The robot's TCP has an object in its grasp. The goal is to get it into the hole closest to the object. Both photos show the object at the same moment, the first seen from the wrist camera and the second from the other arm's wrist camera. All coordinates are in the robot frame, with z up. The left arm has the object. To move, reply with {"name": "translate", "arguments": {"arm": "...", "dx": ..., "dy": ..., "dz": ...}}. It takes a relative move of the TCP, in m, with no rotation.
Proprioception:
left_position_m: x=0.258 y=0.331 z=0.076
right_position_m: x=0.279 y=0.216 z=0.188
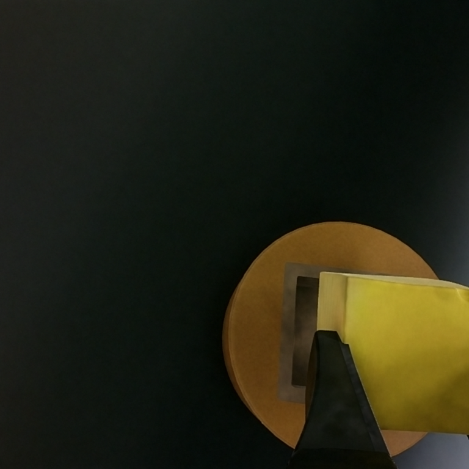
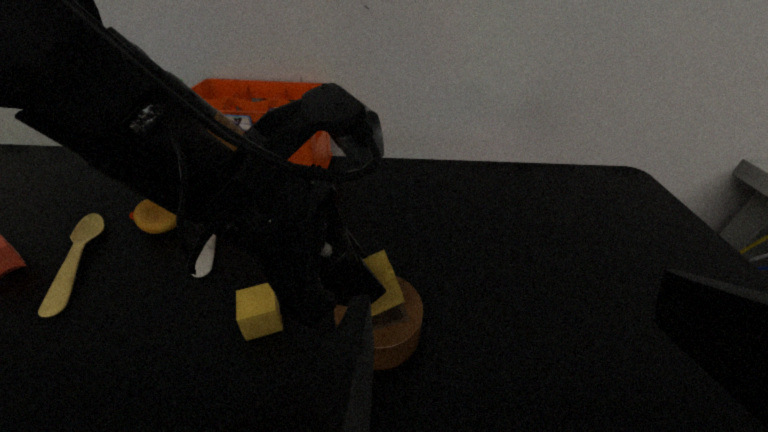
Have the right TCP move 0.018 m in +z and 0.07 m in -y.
{"name": "translate", "arguments": {"arm": "right", "dx": 0.000, "dy": -0.070, "dz": 0.018}}
